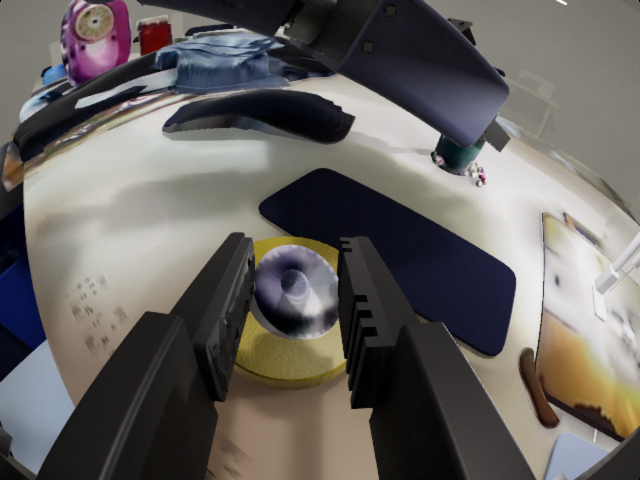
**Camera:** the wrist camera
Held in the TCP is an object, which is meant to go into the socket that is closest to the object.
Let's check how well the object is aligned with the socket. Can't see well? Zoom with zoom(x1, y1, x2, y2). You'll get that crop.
zoom(140, 160, 440, 460)
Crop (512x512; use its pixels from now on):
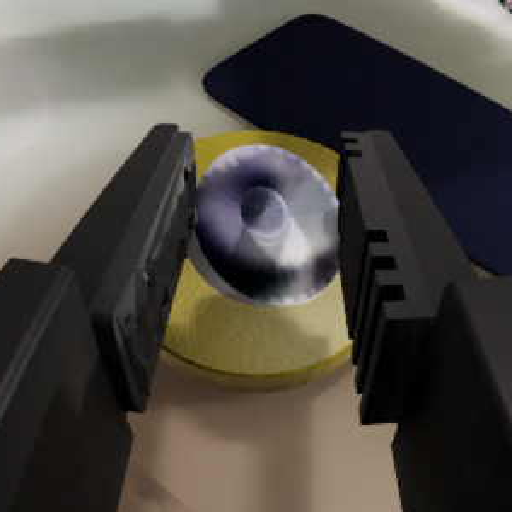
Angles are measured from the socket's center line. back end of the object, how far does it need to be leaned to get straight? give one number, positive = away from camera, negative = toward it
+26.6°
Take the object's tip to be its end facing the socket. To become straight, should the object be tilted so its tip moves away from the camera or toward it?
It should be tilted so its tip moves toward the camera.
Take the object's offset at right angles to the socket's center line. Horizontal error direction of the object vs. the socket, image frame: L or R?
R
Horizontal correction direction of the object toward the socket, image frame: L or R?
L
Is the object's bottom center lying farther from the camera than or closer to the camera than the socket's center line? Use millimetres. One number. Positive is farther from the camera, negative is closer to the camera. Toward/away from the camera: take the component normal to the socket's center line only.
-14.7
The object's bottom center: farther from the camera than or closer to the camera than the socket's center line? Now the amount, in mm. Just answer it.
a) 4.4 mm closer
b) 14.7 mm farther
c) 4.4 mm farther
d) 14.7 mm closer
d
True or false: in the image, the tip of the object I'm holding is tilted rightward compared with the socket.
True
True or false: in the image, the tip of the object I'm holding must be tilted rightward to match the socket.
False
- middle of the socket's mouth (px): (255, 233)
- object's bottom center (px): (273, 233)
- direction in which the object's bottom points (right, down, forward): [-0.05, 0.31, 0.95]
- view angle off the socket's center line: 32.4 deg
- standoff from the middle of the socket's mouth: 23.3 mm
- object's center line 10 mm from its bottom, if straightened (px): (276, 197)
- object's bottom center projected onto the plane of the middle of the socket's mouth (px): (268, 294)
